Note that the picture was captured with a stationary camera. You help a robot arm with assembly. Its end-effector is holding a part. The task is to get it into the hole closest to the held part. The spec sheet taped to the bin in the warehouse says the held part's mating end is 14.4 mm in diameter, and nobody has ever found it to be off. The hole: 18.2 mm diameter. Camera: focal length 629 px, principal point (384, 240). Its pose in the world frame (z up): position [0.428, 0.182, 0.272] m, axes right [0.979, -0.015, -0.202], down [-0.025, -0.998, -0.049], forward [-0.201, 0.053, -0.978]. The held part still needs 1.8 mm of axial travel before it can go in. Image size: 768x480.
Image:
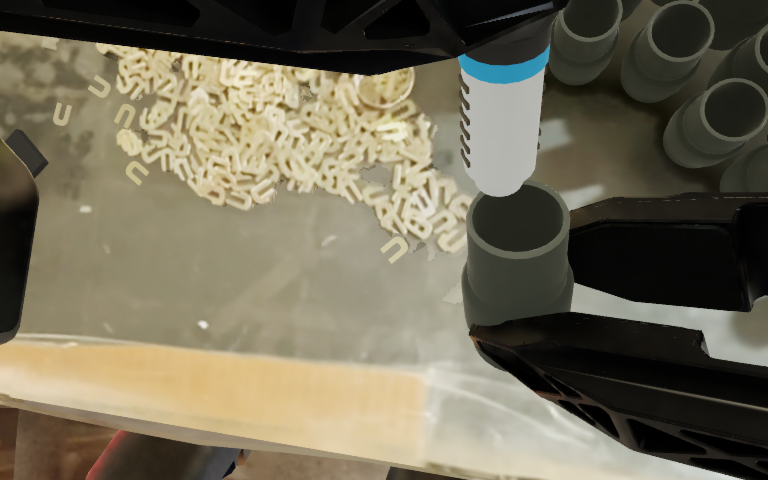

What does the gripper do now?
Swing the part's tail end 3° left, pivoting on its leading end. Move the part 4 mm right and 8 mm toward the camera. Then slide it straight in.

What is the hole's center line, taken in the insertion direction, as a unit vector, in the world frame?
[0.00, -0.57, -0.82]

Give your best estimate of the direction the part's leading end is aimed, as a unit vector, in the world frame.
[-0.06, -0.59, -0.80]

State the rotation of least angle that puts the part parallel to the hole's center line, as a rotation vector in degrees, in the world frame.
[2, -3, 2]
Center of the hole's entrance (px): (517, 214)
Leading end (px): (498, 179)
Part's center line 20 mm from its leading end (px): (501, 103)
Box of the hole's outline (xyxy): [471, 181, 564, 251]
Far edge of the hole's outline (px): (515, 181)
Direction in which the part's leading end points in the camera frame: [0.12, 0.63, 0.77]
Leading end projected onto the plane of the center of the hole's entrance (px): (499, 185)
